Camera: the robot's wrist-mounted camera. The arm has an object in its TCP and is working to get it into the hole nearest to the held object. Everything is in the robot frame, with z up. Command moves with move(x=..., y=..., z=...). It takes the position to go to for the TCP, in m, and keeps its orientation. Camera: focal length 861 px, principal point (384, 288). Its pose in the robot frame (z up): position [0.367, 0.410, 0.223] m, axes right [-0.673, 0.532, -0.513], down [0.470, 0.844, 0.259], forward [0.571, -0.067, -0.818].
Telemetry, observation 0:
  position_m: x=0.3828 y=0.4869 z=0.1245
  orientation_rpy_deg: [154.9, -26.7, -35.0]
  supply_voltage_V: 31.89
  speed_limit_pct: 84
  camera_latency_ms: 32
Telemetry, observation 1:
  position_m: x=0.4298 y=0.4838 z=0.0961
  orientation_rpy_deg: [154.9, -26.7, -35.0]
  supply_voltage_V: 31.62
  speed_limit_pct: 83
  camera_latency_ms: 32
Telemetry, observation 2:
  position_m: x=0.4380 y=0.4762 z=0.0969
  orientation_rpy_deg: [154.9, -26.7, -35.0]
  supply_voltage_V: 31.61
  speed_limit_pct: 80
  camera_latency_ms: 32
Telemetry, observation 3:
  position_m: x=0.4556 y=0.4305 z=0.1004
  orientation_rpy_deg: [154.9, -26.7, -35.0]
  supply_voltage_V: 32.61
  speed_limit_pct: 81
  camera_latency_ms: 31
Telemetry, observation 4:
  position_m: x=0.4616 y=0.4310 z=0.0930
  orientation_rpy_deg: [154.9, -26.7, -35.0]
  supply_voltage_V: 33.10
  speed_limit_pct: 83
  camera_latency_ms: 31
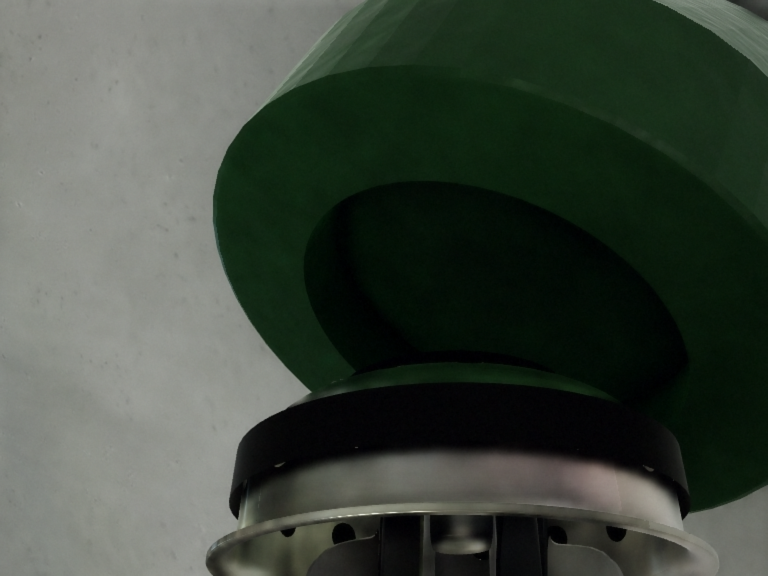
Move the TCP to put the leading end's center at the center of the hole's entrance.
move(x=0.4576, y=0.4248, z=0.0798)
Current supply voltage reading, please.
33.10 V
